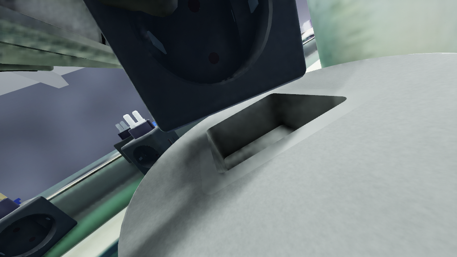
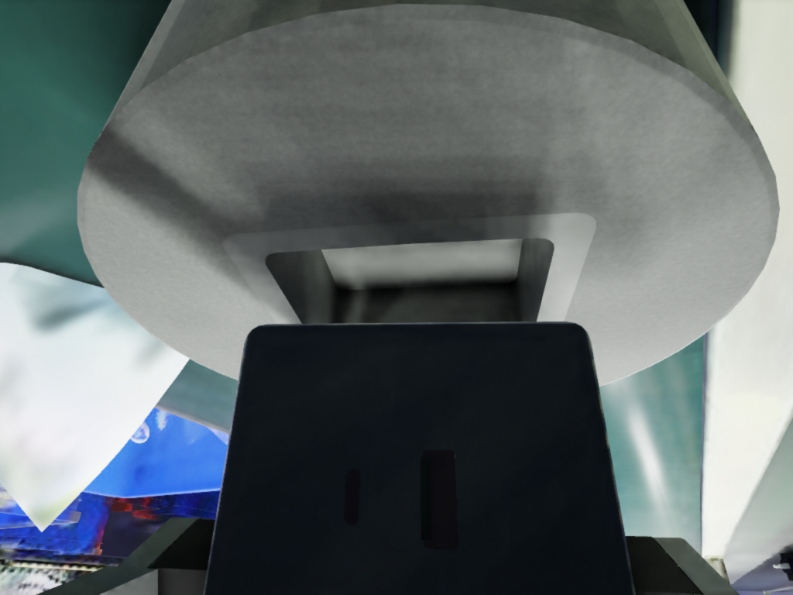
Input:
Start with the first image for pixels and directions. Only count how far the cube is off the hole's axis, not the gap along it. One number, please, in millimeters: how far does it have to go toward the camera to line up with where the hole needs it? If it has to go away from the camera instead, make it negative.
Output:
-1 mm

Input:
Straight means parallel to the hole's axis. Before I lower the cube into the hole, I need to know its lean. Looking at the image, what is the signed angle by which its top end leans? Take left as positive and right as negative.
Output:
-6°

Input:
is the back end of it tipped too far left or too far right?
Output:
right

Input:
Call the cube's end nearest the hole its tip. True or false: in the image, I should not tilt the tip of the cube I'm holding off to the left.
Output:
True

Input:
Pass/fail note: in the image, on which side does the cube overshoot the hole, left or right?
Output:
Left
